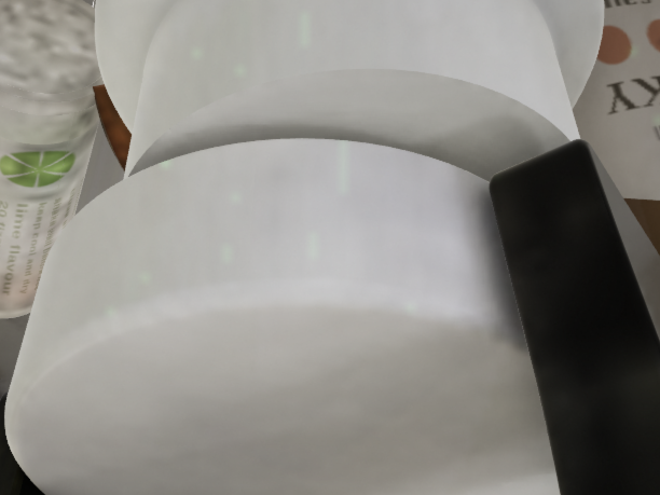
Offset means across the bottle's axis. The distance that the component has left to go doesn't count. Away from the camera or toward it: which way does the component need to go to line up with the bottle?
toward

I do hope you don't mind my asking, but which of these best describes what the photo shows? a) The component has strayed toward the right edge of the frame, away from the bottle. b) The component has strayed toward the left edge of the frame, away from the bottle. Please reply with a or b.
b

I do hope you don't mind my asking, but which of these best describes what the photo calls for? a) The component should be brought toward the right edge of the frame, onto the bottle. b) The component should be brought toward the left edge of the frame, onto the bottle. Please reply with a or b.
a

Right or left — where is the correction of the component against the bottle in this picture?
Right

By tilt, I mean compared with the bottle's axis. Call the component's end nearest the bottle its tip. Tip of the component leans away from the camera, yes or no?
Yes
